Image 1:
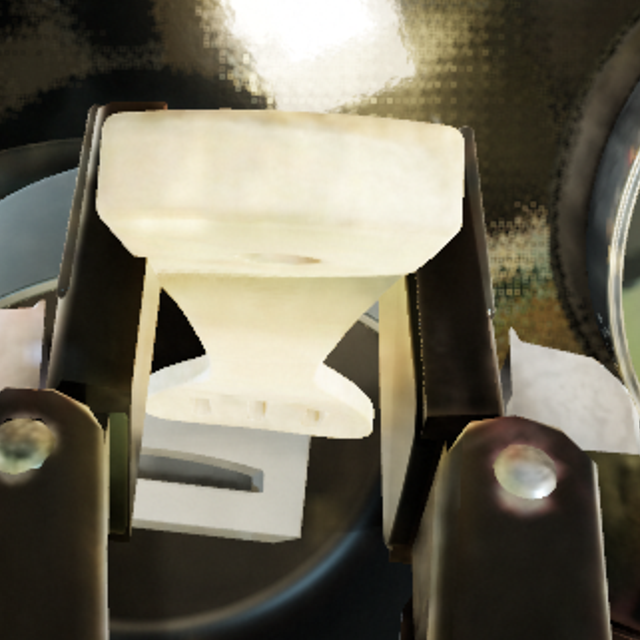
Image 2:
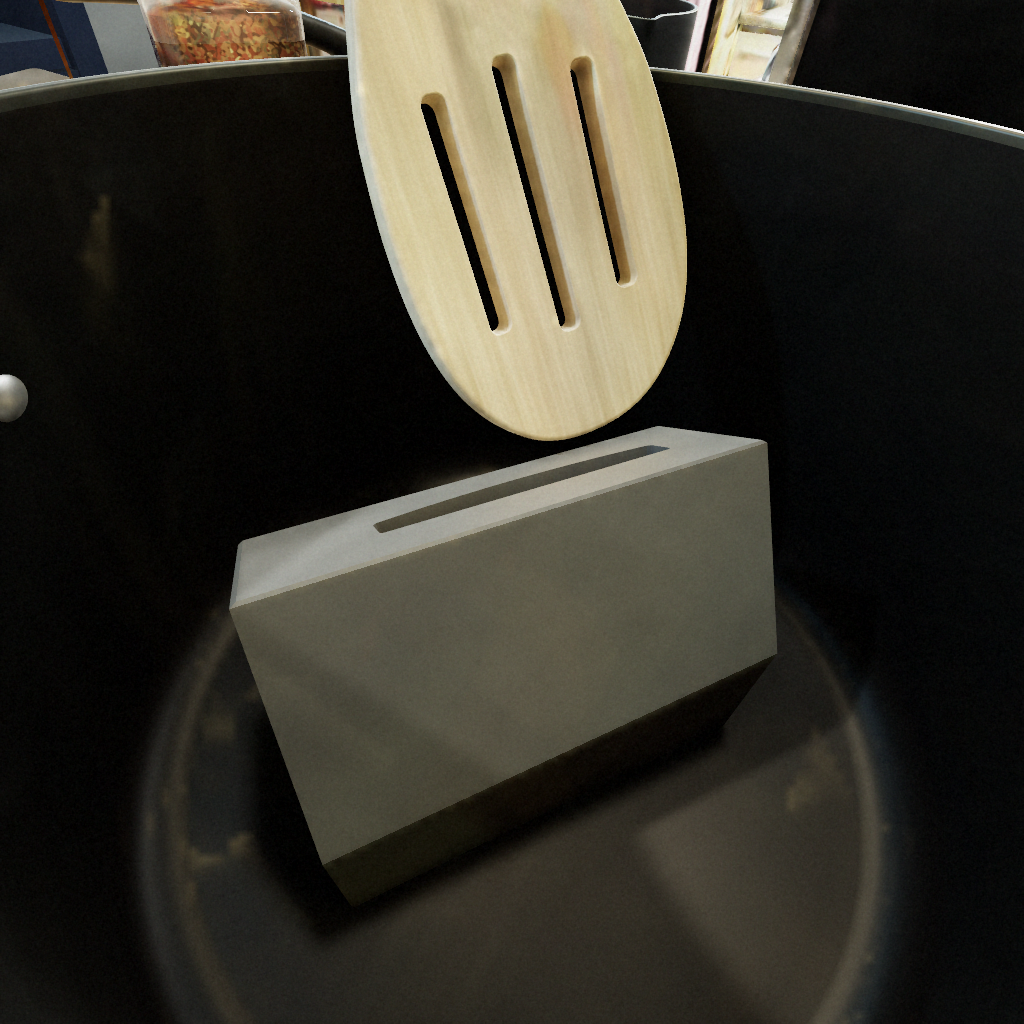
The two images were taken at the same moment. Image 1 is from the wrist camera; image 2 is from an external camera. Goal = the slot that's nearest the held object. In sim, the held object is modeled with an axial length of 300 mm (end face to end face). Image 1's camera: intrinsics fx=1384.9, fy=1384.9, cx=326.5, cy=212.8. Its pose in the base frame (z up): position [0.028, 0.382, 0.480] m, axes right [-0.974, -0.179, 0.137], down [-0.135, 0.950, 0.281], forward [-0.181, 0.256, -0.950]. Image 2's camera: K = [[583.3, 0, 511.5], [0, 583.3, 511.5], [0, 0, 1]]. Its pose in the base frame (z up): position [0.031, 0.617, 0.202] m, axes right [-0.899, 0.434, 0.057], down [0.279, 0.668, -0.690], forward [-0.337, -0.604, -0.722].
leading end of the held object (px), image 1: [254, 418]
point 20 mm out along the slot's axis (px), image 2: [507, 367]
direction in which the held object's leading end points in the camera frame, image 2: [0.28, 0.87, 0.40]
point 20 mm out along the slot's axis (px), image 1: [175, 459]
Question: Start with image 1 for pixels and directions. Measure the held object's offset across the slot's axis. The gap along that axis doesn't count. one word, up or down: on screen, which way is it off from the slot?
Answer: up
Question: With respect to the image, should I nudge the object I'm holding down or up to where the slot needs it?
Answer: down
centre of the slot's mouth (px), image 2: [527, 482]
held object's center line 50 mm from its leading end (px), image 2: [525, 162]
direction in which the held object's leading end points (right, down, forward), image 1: [-0.06, 0.21, 0.98]
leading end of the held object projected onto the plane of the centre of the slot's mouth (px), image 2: [592, 443]
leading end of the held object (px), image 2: [590, 428]
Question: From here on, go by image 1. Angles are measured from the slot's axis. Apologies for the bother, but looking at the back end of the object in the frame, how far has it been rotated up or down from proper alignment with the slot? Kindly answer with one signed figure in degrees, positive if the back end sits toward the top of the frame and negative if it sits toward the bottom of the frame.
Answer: -3°
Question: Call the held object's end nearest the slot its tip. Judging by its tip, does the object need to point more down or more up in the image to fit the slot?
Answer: down
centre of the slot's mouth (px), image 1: [167, 465]
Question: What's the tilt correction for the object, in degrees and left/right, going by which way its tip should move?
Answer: 9° left
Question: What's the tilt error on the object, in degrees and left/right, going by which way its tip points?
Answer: 9° right
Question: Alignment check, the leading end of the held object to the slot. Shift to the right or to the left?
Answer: left
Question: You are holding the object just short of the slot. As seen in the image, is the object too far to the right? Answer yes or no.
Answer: Yes
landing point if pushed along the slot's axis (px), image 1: [253, 420]
